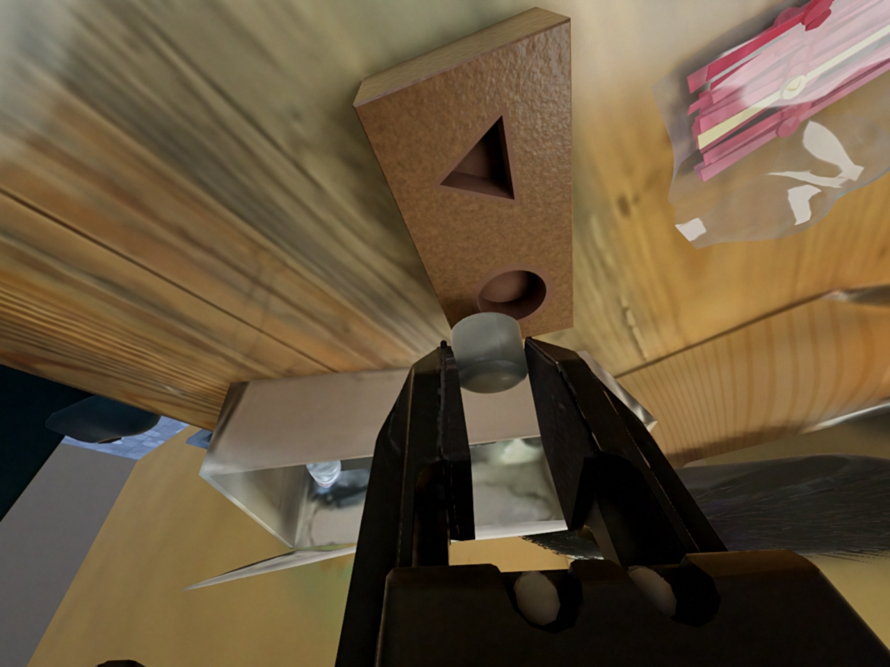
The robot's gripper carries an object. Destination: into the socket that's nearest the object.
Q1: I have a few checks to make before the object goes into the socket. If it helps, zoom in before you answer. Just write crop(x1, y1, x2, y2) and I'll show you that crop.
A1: crop(330, 200, 590, 460)
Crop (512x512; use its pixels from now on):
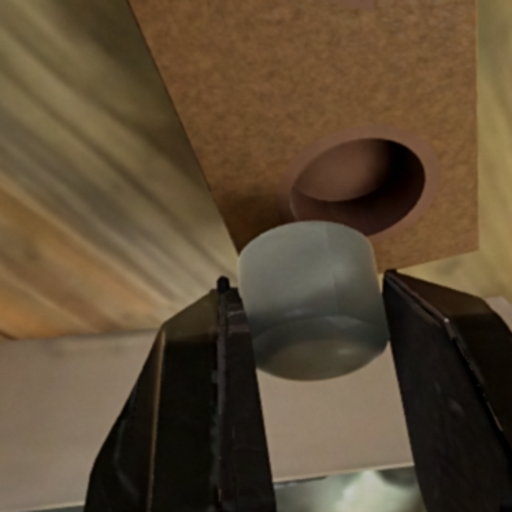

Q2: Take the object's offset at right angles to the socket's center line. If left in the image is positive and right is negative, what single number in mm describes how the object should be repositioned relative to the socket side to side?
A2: -11.1 mm

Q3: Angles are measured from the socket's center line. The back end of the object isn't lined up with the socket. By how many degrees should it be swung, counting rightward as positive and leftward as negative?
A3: +4.2°

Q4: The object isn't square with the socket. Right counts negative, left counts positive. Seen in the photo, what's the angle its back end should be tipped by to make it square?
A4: -4.2°

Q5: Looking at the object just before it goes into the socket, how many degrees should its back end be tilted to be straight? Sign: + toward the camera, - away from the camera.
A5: +7.7°

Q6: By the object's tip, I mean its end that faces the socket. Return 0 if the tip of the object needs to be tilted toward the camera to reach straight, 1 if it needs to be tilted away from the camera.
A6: 1
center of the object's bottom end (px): (304, 259)
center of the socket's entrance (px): (357, 192)
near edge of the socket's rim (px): (347, 141)
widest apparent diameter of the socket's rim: 139 px
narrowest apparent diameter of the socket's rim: 97 px
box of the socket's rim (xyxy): [290, 137, 425, 239]
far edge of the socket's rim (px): (366, 237)
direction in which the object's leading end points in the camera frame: [-0.04, -0.84, 0.55]
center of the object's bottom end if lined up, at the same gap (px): (374, 248)
